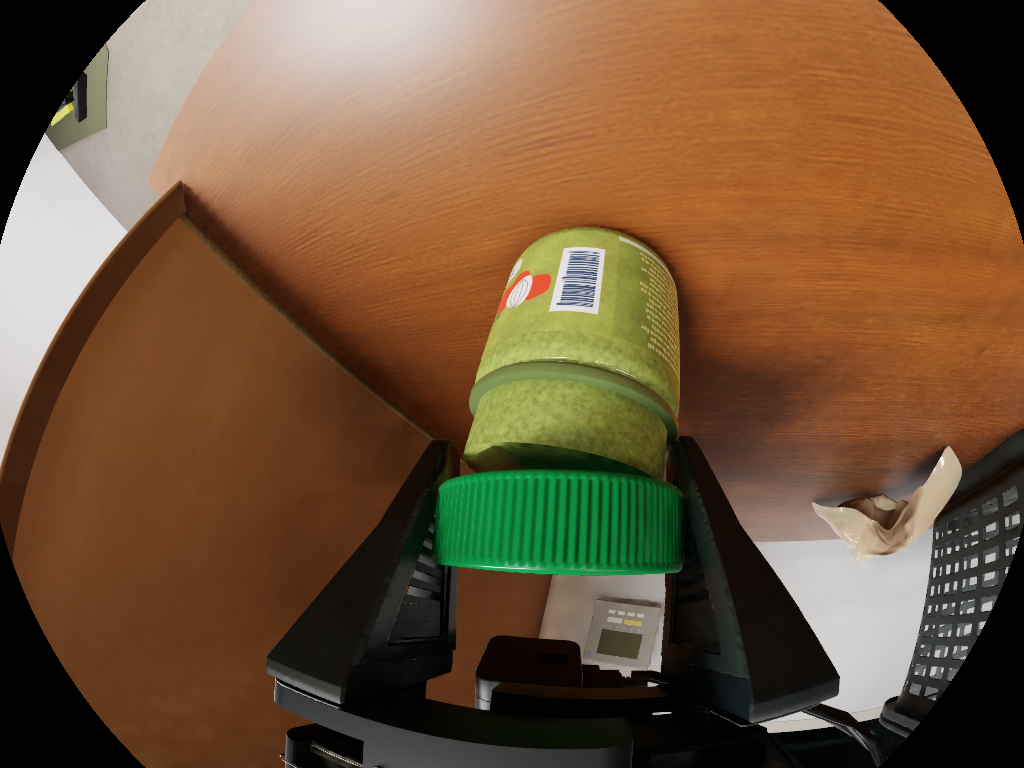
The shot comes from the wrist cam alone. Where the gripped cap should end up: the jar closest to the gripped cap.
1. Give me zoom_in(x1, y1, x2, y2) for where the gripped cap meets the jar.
zoom_in(360, 270, 720, 630)
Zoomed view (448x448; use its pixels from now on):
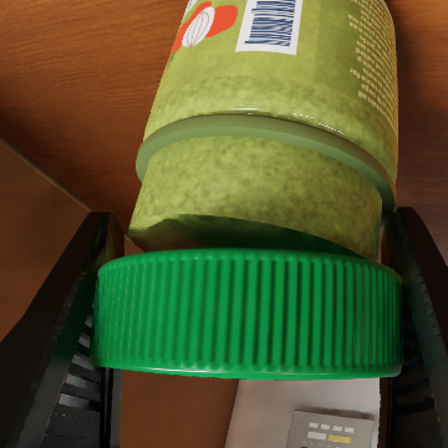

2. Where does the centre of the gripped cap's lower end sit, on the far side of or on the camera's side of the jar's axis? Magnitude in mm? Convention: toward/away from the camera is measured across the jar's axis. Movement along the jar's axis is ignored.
camera's side, 4.3 mm

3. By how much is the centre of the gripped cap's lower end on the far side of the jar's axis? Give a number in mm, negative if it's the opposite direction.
-4.3

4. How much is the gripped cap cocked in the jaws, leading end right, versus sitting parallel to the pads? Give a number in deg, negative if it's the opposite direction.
1

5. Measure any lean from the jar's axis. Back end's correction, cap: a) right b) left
b

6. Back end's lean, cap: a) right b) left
a

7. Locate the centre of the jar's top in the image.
[249, 264]

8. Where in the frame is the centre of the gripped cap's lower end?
[249, 289]

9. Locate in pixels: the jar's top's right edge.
[371, 284]

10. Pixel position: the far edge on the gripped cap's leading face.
[243, 311]

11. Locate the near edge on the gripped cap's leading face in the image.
[258, 247]

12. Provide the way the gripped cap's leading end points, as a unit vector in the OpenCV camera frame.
[0.08, -0.87, 0.49]

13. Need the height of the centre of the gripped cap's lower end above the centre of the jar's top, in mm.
7.0 mm

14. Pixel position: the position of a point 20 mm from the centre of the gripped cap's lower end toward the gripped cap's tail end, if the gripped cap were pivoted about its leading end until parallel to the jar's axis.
[230, 376]

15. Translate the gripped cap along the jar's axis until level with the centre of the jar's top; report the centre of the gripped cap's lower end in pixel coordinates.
[254, 260]

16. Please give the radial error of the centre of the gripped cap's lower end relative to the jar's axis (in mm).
4.4 mm
